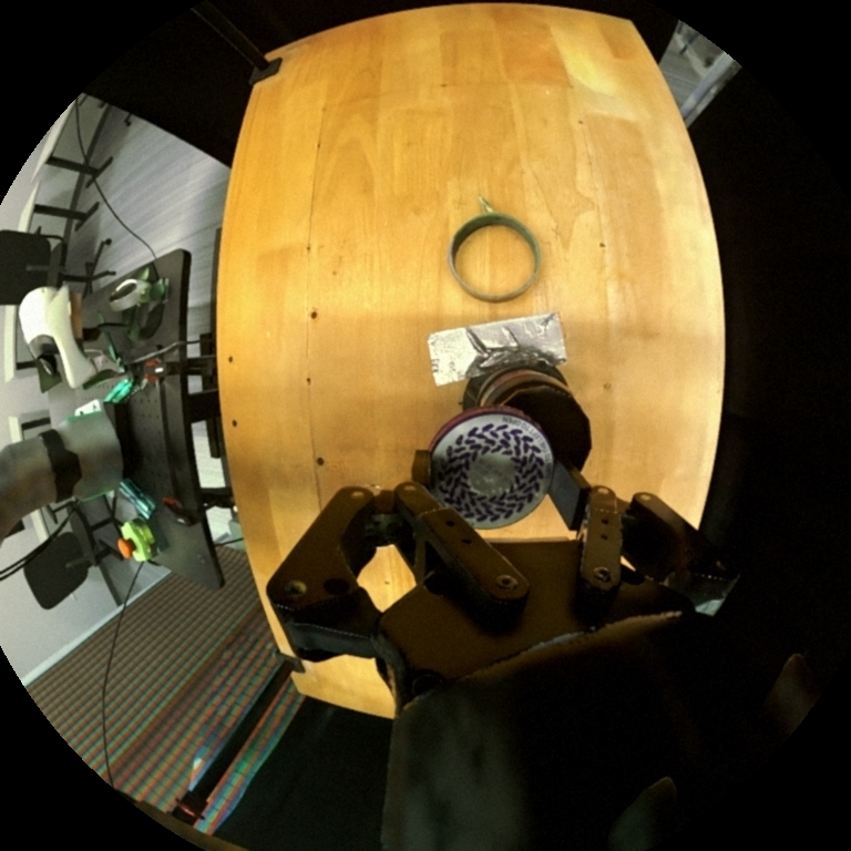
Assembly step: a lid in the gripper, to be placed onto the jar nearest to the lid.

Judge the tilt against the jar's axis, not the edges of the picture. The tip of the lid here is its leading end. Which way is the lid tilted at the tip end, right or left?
Left
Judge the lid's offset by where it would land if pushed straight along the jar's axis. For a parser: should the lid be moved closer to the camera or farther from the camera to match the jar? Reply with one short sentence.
It should be moved closer to the camera.
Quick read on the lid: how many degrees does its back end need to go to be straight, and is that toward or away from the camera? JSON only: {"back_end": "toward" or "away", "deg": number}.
{"back_end": "toward", "deg": 8.9}
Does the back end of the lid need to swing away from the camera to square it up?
No
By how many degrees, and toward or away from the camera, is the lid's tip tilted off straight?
8.9 degrees, toward the camera.
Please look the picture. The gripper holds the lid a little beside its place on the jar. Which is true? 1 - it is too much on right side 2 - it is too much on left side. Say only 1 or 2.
2
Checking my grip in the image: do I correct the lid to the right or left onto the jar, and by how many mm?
Right, 29.6 mm
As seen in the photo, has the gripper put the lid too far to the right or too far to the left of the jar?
It has put it too far to the left.
